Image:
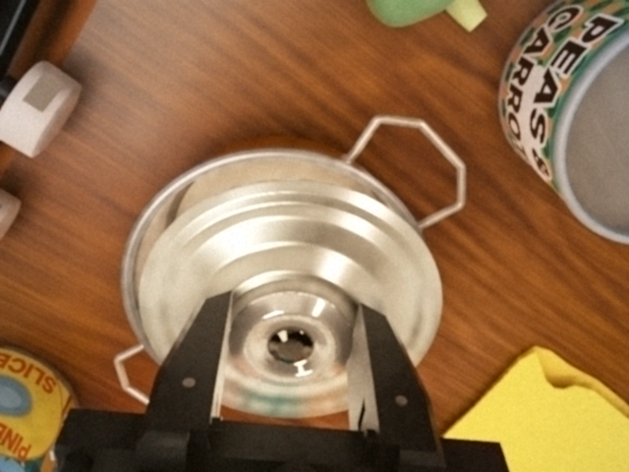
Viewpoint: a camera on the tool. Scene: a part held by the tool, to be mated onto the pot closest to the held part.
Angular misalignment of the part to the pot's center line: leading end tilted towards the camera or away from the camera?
towards
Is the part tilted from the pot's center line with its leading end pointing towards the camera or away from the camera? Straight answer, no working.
towards
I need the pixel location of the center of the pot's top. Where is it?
x=278, y=296
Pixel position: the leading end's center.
x=291, y=310
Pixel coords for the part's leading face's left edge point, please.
x=141, y=306
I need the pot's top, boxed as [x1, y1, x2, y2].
[122, 149, 432, 412]
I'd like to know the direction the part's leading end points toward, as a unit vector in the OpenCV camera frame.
[-0.02, -0.53, 0.85]
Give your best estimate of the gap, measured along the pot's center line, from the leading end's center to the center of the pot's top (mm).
8.4 mm
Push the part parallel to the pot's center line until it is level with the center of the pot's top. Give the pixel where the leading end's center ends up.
x=291, y=295
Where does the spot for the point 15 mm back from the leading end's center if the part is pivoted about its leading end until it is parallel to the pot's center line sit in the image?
x=291, y=341
